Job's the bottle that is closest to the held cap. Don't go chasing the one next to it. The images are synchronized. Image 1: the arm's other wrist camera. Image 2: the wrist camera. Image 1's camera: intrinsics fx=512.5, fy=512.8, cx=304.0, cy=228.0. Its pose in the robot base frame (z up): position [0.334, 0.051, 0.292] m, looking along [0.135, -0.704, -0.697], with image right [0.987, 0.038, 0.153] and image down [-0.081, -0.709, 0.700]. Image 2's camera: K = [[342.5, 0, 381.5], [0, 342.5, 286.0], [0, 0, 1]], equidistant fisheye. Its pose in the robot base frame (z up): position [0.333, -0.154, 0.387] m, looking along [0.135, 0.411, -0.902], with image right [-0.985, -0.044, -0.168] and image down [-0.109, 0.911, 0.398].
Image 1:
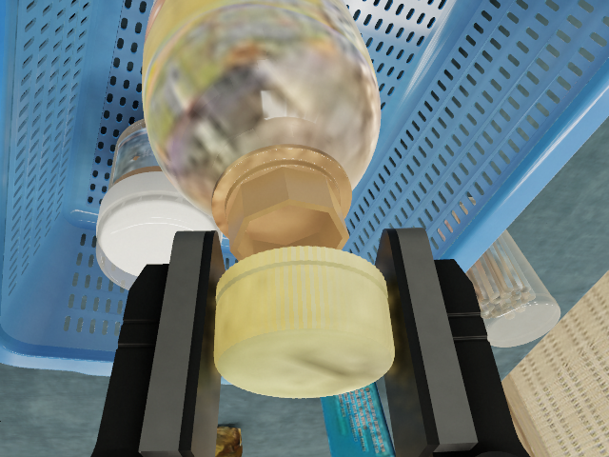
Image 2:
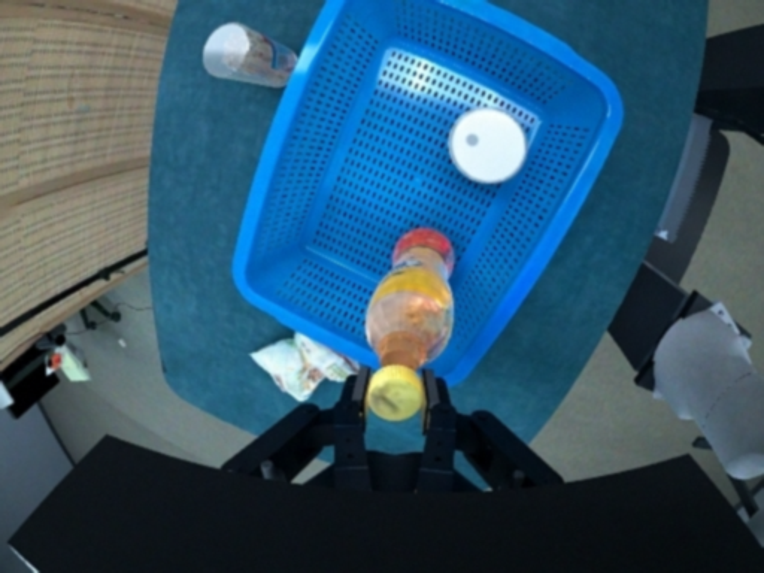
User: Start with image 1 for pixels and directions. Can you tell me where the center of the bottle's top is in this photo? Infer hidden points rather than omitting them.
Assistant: (290, 243)
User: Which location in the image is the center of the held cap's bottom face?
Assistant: (301, 293)
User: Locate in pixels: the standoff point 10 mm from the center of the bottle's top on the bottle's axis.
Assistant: (297, 280)
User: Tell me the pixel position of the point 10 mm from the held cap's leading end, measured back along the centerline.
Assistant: (303, 345)
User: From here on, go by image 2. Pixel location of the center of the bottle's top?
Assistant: (399, 364)
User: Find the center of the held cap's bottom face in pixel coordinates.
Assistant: (395, 387)
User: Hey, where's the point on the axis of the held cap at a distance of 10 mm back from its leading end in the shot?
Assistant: (395, 397)
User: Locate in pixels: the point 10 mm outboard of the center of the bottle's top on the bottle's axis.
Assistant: (397, 374)
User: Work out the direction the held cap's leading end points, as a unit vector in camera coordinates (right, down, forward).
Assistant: [0.04, -0.28, 0.96]
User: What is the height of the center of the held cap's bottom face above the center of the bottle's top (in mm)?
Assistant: 16.8
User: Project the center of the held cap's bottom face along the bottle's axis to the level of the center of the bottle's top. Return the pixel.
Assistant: (399, 370)
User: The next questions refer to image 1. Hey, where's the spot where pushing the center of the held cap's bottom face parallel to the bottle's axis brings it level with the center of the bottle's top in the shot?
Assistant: (289, 228)
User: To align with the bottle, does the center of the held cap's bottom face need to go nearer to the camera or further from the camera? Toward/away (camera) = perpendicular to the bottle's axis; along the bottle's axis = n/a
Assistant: Further
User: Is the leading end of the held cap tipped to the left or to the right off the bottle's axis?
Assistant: Right
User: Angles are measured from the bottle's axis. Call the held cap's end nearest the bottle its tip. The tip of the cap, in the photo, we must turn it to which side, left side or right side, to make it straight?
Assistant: left
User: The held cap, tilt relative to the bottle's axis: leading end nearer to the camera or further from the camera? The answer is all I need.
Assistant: Nearer
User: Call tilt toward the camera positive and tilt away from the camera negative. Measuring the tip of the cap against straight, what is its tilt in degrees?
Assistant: +7°
